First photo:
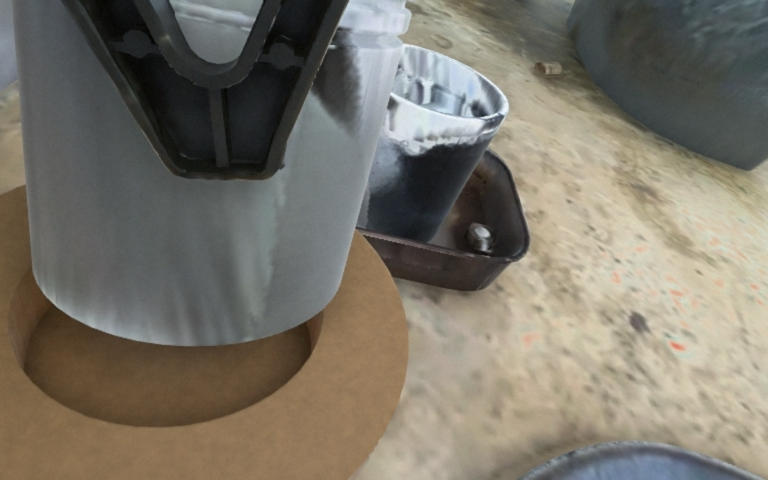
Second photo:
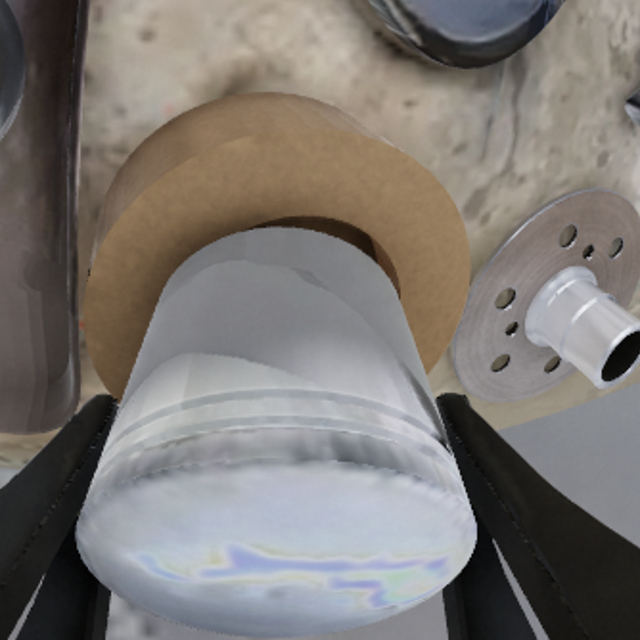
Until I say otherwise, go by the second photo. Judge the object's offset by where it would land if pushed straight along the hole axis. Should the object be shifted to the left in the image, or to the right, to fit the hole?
It should be shifted to the right.
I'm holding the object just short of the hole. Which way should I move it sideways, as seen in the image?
Right.
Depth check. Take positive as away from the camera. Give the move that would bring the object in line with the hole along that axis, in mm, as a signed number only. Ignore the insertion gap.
+4.4
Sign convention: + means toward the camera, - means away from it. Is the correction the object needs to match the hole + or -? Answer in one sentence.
The correction is -.
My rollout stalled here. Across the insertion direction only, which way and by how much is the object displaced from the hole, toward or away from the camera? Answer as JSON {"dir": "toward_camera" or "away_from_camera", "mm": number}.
{"dir": "toward_camera", "mm": 4.4}
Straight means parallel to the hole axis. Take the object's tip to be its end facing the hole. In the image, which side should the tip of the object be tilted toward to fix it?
Left
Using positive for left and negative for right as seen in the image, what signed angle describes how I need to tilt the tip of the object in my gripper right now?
12.0°
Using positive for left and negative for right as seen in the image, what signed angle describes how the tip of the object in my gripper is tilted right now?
-12.0°
